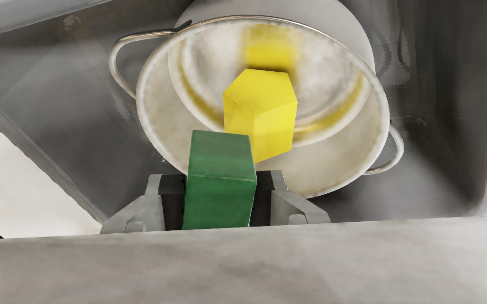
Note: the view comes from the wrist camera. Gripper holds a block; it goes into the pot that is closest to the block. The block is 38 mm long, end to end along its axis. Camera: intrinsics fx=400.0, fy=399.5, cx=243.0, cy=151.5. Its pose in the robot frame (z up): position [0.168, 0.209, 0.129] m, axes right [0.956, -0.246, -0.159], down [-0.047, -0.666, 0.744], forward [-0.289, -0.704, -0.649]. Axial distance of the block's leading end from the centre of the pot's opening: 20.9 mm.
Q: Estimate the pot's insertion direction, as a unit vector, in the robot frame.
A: [0.00, 0.00, -1.00]

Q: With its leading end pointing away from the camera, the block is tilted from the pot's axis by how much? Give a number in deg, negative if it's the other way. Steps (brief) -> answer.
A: If it were straight, the block would be seen about 53° from end-on
It's seen about 31° from end-on
Its tail end leans 53 - 31 = 22° closer to the camera, so its leading end points farther from the camera
Answer: 22

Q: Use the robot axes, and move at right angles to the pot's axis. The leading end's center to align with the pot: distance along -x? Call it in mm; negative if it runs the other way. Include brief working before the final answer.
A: Move right ≈ 15.4 mm, along [0.92, -0.40, 0.00]
Move farther from the camera ≈ -8.9 mm, along [-0.40, -0.92, 0.00]
x: 15.4 × 0.92 + -8.9 × -0.4 = 17.7 mm
Answer: -17.7

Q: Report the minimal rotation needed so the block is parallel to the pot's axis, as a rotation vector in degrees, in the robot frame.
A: [17, -17, 0]

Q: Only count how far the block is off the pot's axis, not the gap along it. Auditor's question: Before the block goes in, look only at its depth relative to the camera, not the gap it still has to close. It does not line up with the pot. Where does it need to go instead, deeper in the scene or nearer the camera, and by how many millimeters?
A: Nearer the camera, 8.9 mm

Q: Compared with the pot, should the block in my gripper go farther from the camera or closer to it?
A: It should go closer to the camera.

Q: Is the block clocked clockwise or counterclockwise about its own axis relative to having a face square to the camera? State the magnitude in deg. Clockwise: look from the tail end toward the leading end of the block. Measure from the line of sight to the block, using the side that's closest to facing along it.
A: Clockwise, 8 degrees

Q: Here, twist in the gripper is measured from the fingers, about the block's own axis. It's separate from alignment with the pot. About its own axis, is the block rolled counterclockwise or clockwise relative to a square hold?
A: Clockwise

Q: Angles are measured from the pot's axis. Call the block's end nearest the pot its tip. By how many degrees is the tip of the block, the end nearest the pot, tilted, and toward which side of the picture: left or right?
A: 9° to the left

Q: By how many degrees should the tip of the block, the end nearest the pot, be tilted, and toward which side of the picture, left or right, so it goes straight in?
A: 9° to the right

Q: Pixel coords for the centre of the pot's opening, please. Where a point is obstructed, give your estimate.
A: (257, 129)

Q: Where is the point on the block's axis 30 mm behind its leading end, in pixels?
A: (217, 204)

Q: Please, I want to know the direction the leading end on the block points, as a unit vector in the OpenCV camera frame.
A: [-0.07, -0.48, 0.87]

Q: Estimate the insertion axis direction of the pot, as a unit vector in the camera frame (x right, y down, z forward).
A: [0.16, -0.74, 0.65]

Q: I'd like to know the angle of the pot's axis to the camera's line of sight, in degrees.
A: 46 degrees

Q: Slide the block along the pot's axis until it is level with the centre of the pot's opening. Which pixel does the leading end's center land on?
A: (224, 134)
